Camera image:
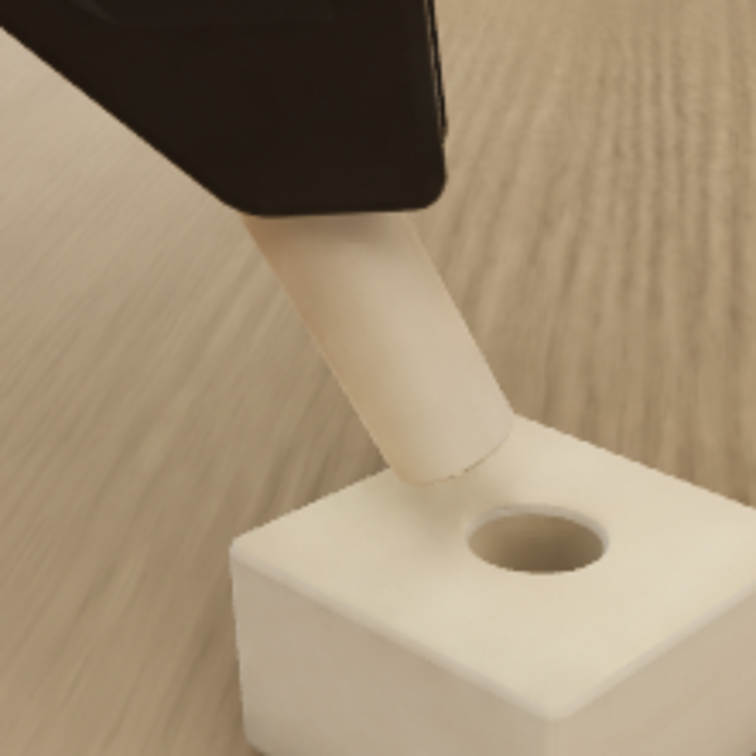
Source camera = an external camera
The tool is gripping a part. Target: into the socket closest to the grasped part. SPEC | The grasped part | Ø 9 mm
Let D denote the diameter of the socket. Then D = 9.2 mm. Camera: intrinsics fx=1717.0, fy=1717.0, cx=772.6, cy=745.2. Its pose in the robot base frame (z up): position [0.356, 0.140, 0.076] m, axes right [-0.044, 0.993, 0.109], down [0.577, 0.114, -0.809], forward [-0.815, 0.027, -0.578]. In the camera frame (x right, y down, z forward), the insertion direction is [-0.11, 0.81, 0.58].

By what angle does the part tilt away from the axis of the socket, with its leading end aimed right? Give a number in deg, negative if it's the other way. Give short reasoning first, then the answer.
Leading end at [457, 449]
10 mm back along its center line: [383, 320]
If it were straight, that would be at [457, 307]
The difference has a component of 74.3 px left
At about 15.89 px/mm, that's 74.3 / 15.89 = 4.7 mm
Its top leans asin(4.7 / 10) = 28° that way, so its leading end points right
So: 28
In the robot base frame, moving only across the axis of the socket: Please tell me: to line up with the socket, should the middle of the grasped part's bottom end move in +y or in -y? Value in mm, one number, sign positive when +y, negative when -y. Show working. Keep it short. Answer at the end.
Move right ≈ 5.5 mm, along [-0.16, 0.99, 0.00]
Move away from the camera ≈ -2.4 mm, along [-0.99, -0.16, 0.00]
y: 5.5 × 0.99 + -2.4 × -0.16 = 5.8 mm
So: 5.8
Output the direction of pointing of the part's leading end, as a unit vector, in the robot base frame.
[-0.07, 0.46, -0.88]
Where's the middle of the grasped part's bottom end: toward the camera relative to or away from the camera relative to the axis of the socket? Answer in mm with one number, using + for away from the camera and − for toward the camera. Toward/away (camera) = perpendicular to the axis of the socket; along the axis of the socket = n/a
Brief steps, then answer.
Leading end at [457, 449], socket at [537, 533]
Gap along the axis ≈ 4.9 mm
Pushed straight in, it lands at [456, 513]
Its miss has a component of 16.9 px away from the camera
Scale that way ≈ 7.03 px/mm
Offset = 16.9 / 7.03 = 2.4 mm
So: 2.4
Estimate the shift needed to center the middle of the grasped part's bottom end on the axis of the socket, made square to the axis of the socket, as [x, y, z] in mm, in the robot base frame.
[1.5, 5.8, 0.0]
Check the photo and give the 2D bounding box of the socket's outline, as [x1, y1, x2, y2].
[466, 501, 605, 568]
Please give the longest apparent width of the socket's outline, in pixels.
139 px
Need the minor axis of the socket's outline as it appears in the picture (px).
67 px
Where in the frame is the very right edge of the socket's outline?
[607, 536]
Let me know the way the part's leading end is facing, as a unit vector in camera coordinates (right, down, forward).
[0.37, 0.73, 0.58]
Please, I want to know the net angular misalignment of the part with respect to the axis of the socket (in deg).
28°
